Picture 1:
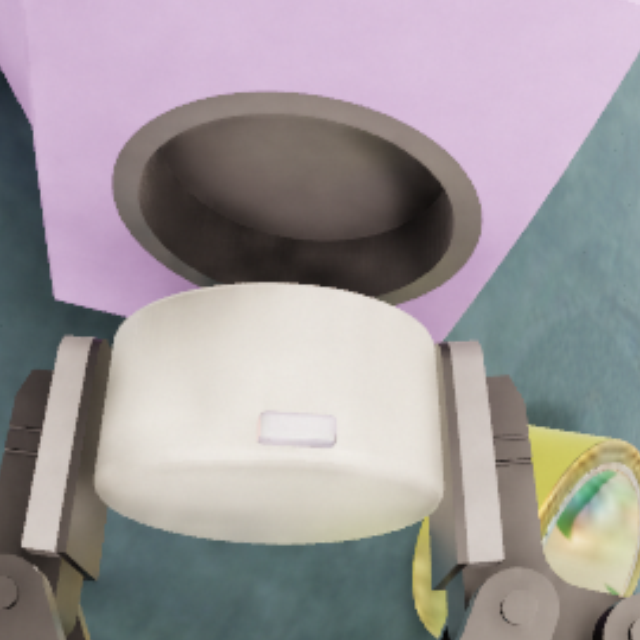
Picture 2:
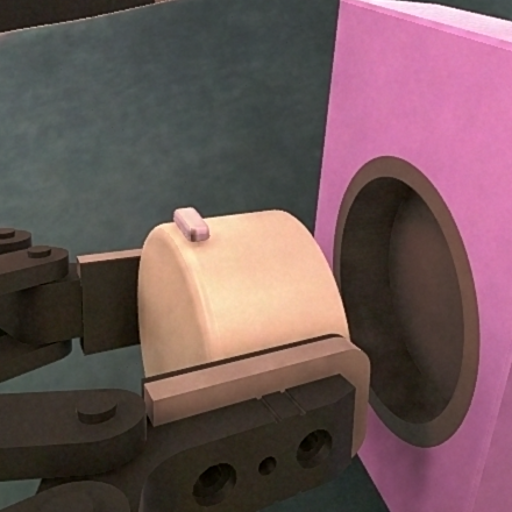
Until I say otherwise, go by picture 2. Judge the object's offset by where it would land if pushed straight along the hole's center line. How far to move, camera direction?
2 mm toward the camera.

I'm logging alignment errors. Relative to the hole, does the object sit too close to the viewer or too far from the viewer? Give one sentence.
It sits too far from the viewer.

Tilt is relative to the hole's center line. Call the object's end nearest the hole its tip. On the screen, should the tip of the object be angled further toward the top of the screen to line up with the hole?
No

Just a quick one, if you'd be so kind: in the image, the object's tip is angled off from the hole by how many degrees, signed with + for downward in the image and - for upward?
-4°

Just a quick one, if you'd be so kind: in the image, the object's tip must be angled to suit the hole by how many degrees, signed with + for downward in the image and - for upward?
+4°

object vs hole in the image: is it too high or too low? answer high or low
low

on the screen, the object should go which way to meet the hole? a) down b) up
b

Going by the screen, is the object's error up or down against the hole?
The error is down on the screen.

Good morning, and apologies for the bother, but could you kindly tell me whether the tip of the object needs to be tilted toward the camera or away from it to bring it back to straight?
Toward

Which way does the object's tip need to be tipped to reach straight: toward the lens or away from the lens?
Toward the lens, by 6°.
